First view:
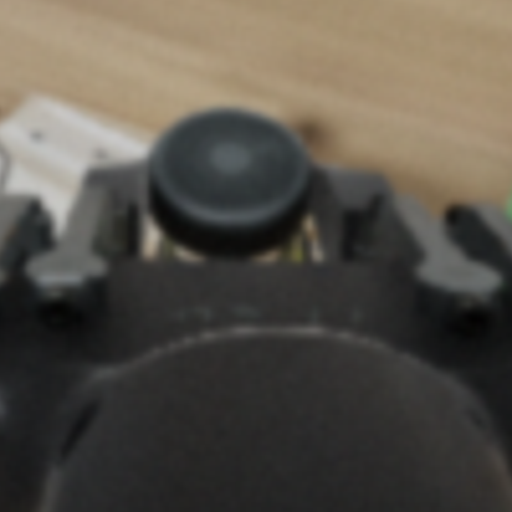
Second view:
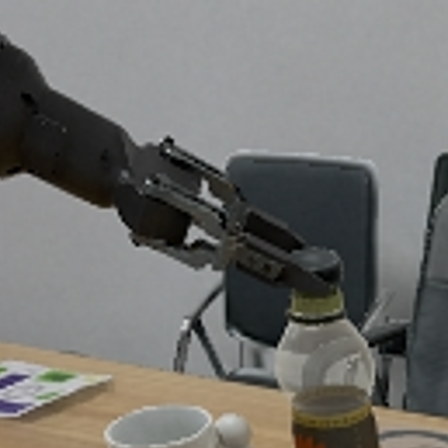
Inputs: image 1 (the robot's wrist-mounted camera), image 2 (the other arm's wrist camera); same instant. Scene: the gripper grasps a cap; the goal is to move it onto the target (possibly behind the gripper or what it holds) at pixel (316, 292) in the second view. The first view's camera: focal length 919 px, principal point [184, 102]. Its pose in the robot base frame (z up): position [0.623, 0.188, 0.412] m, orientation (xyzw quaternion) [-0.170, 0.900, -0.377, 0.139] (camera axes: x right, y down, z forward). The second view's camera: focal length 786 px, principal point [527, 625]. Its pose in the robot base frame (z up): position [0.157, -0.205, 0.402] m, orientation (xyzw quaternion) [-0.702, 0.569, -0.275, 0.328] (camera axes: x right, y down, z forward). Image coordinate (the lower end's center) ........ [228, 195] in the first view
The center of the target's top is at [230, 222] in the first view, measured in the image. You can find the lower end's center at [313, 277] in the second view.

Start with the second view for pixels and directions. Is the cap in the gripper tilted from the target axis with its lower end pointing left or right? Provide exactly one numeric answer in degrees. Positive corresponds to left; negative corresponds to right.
0
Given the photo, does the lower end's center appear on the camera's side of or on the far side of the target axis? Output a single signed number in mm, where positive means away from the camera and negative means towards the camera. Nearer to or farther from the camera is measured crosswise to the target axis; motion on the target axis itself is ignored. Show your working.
The second view: lower end at [313, 277], target at [316, 292]
The first view: lower end at [228, 195], target at [230, 222]
Let g be the gap along the axis, d the offset away from the second view's camera, and s the offset to the right in the second view
s ≈ 0.1 mm
In the second view it looks 9.6 mm out along the axis: 0.96 g + 0.28 d = 9.6
In the first view it looks 0.3 mm across the axis (right is positive): -1.0 d + 0.04 s = 0.3
Solving: g = 10.1 mm, d = -0.3 mm
Answer: -0.3
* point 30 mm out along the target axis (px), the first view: [219, 139]
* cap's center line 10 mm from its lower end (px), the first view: [229, 167]
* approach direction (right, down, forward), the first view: [0.12, 0.73, 0.68]
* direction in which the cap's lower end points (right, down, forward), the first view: [0.00, 0.73, 0.68]
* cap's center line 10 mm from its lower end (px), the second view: [311, 262]
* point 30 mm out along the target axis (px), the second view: [309, 246]
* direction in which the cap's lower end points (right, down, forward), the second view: [-0.04, 0.69, 0.72]
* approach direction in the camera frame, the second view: [-0.01, 0.77, 0.63]
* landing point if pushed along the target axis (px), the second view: [316, 292]
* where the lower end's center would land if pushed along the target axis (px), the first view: [231, 221]
